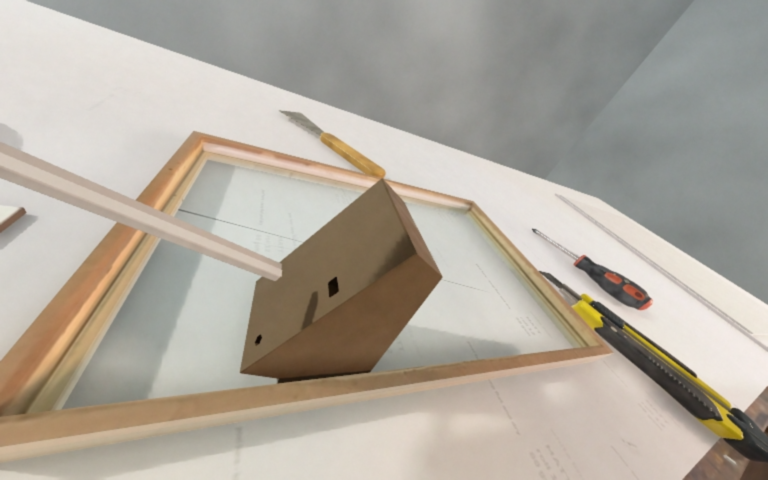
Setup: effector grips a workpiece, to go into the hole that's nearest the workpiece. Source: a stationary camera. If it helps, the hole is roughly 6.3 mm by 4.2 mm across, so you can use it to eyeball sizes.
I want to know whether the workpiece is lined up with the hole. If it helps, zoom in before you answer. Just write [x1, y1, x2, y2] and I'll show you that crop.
[210, 200, 360, 350]
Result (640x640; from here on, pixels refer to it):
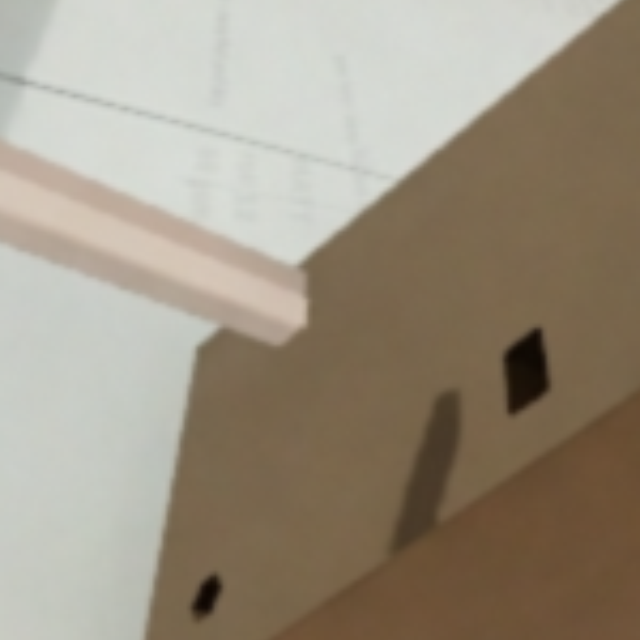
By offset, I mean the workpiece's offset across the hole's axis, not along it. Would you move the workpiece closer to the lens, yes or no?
Yes
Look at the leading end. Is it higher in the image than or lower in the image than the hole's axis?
lower
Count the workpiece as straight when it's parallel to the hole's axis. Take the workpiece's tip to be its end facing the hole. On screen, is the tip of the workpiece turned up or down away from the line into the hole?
up
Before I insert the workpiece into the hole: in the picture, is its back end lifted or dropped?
Dropped
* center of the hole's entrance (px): (525, 370)
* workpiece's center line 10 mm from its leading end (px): (155, 253)
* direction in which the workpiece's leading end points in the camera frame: [0.63, 0.45, 0.64]
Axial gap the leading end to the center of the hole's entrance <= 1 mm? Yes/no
no
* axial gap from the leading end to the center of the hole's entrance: 0.014 m
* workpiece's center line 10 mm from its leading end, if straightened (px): (161, 247)
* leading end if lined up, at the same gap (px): (368, 290)
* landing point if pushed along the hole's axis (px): (451, 382)
